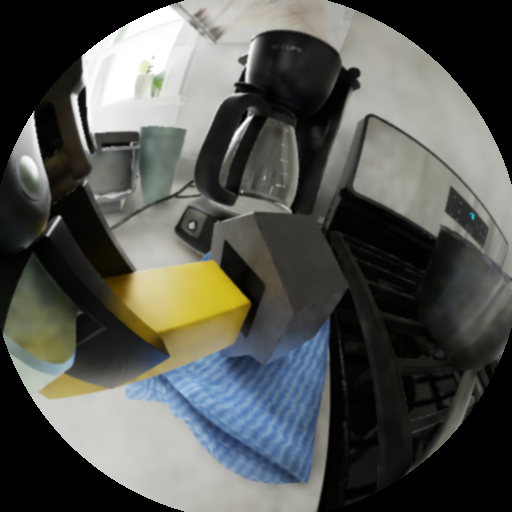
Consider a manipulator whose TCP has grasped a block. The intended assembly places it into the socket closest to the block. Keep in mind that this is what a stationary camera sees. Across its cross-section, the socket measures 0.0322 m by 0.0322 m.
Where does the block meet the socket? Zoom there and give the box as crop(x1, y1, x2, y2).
crop(90, 200, 310, 420)
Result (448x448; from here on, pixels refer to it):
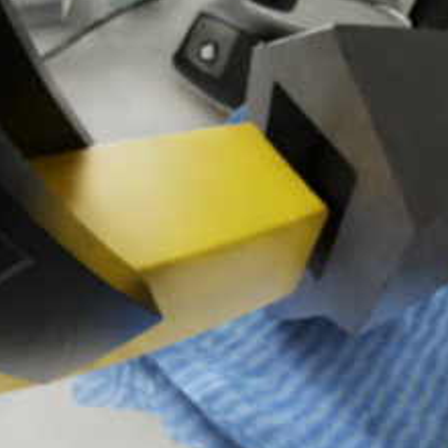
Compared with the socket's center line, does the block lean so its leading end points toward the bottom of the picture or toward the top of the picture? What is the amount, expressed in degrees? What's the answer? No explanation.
3° up
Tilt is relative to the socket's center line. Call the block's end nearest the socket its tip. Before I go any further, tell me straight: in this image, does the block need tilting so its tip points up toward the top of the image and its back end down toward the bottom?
No
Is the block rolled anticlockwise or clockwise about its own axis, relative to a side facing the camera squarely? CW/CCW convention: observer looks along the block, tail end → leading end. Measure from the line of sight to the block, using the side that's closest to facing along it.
anticlockwise
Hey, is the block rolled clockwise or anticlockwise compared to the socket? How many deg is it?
2° clockwise
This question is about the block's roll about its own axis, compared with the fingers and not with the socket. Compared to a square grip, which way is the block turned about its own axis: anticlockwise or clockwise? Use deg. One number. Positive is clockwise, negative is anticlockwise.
+2
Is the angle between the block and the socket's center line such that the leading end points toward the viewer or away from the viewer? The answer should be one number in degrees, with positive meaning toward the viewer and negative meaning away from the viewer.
-9
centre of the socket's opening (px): (295, 182)
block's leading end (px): (272, 209)
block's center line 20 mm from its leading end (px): (182, 237)
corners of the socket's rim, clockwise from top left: (274, 78), (358, 173), (318, 284), (257, 187)
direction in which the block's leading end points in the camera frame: [0.72, -0.11, 0.69]
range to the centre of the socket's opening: 7.9 cm
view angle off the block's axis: 60°
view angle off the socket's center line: 64°
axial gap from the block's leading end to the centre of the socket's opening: 5.9 mm
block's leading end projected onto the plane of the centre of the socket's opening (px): (297, 203)
